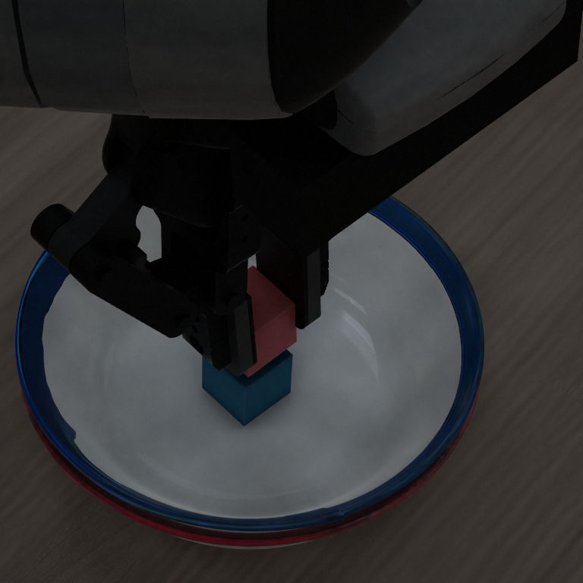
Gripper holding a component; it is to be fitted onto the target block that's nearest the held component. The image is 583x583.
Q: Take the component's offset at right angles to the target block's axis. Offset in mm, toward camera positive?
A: -2.1 mm
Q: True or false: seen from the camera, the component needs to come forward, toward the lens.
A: True
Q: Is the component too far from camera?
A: Yes
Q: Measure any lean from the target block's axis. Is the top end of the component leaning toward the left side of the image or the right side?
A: Left side
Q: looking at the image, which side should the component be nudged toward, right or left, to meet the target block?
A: left
